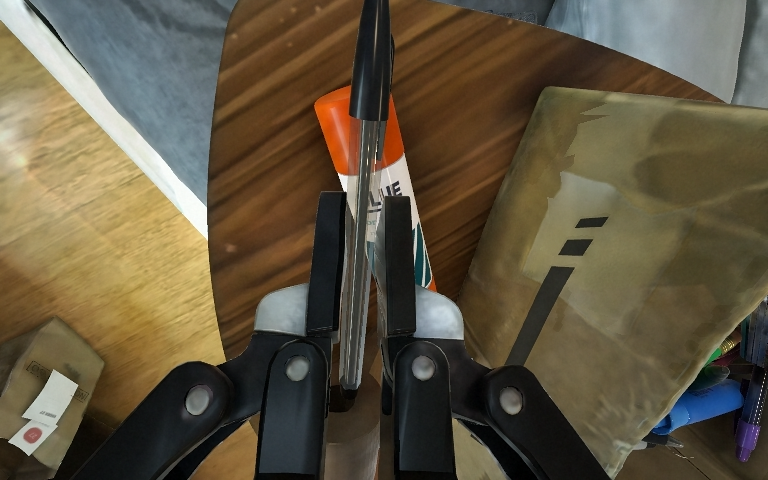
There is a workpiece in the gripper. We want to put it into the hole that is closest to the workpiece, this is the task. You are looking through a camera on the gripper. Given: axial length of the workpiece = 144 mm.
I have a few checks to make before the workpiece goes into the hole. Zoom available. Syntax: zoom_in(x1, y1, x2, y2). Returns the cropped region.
zoom_in(300, 340, 410, 450)
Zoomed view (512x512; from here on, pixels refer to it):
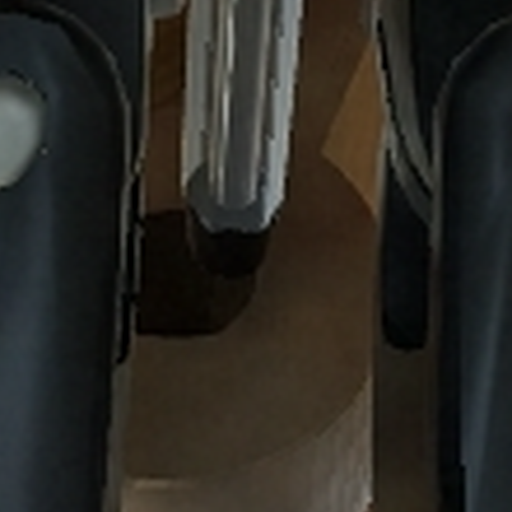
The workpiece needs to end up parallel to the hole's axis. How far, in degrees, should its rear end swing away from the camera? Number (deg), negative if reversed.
6.8
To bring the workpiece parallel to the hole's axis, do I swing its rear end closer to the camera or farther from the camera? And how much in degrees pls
farther, 6.8°
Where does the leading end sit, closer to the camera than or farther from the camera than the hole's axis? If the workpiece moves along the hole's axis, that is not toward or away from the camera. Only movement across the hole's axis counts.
farther
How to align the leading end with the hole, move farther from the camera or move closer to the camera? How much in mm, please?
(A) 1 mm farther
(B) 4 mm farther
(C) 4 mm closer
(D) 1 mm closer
D
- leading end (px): (228, 252)
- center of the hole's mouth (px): (175, 272)
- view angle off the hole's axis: 39.1°
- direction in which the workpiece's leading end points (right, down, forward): [-0.10, 0.83, 0.55]
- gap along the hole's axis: 1 mm
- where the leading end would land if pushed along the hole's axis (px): (227, 260)
